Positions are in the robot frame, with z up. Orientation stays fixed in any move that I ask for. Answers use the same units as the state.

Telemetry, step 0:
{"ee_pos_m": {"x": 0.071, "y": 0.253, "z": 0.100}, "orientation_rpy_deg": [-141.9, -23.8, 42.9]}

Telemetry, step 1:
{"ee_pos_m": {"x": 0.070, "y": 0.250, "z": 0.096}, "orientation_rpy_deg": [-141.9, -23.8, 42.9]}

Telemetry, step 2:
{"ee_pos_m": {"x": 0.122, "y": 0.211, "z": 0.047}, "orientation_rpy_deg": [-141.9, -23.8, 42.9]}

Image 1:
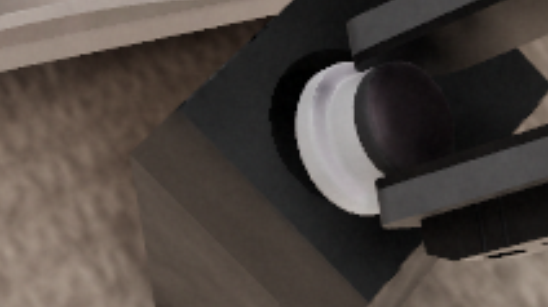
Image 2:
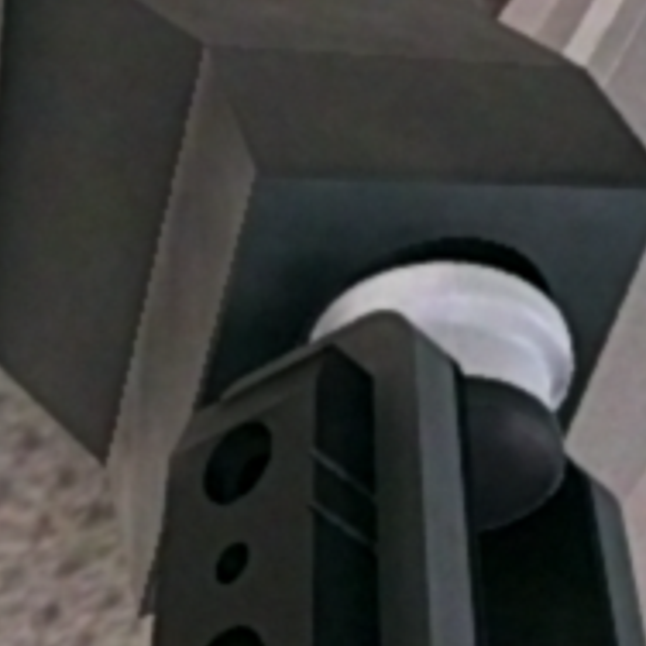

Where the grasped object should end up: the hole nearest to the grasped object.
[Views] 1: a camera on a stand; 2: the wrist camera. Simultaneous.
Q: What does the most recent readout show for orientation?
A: [-141.9, -23.8, 42.9]
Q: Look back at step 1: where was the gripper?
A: {"x": 0.070, "y": 0.250, "z": 0.096}
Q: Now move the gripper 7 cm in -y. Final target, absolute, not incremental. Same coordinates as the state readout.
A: {"x": 0.122, "y": 0.141, "z": 0.047}
